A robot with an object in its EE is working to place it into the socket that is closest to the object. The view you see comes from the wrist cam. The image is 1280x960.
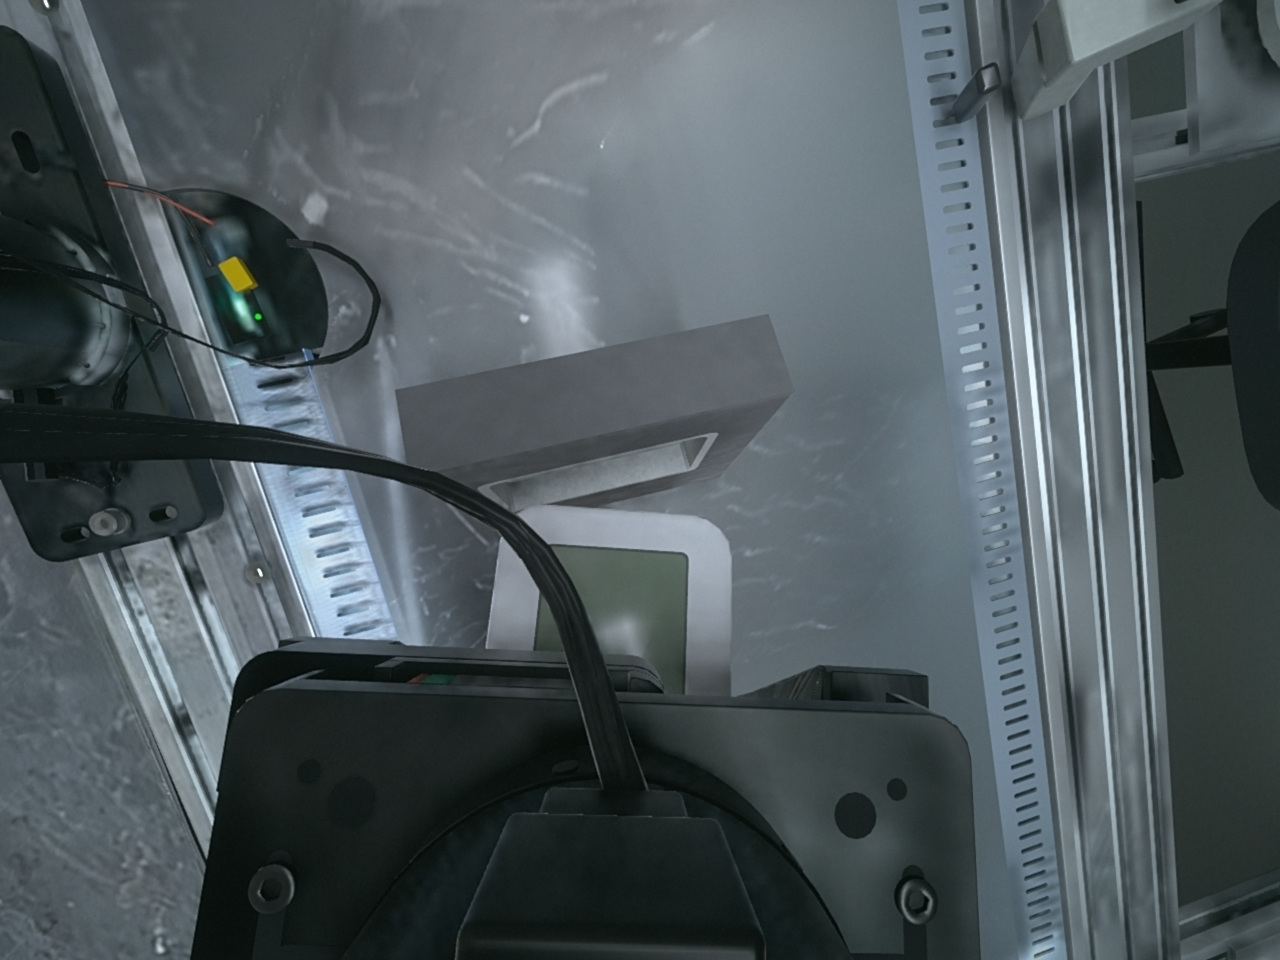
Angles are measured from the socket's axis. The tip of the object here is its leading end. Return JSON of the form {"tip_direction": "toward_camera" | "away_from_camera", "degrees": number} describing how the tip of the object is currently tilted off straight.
{"tip_direction": "away_from_camera", "degrees": 4.0}
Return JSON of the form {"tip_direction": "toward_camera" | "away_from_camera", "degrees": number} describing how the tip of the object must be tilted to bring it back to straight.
{"tip_direction": "toward_camera", "degrees": 4.0}
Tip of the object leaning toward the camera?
No
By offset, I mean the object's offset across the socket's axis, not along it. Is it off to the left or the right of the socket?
right
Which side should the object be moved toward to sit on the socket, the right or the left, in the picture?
left
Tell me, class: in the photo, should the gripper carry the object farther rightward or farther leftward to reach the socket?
It should carry it farther leftward.
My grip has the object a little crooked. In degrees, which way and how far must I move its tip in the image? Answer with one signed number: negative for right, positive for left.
17.4°
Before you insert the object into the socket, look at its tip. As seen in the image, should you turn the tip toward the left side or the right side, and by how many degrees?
The left side, 17.4 degrees
